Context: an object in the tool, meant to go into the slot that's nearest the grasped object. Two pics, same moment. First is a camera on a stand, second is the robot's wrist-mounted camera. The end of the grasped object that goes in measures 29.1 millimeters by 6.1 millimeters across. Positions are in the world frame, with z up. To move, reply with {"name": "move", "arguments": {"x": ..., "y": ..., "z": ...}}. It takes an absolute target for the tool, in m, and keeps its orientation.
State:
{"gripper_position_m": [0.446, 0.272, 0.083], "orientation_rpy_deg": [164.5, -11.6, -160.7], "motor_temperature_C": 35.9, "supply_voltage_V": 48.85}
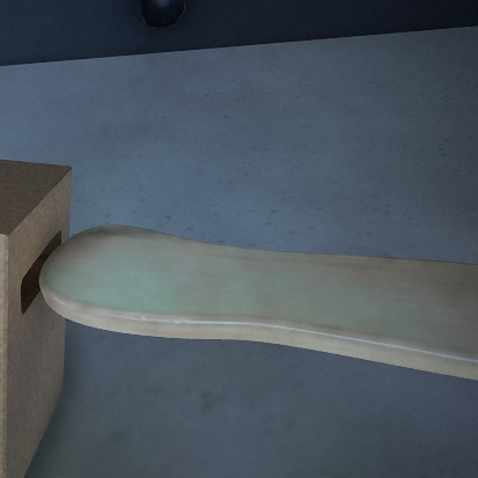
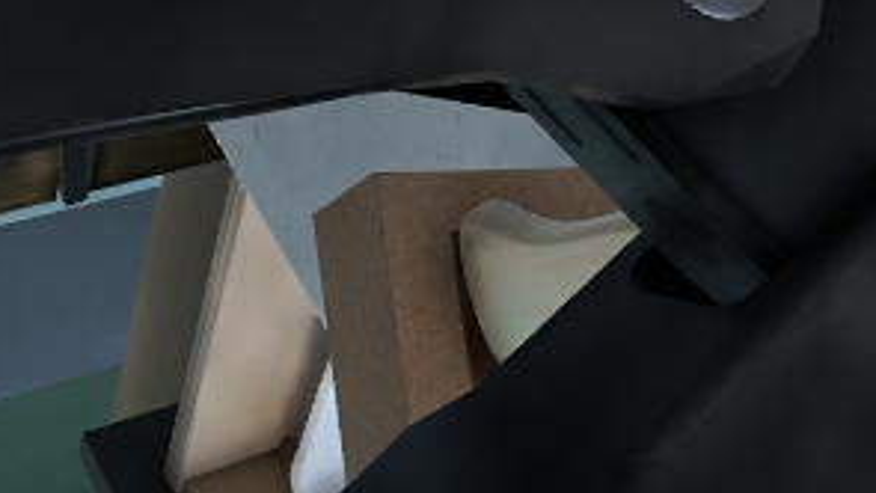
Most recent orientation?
[164.5, -11.6, -160.7]
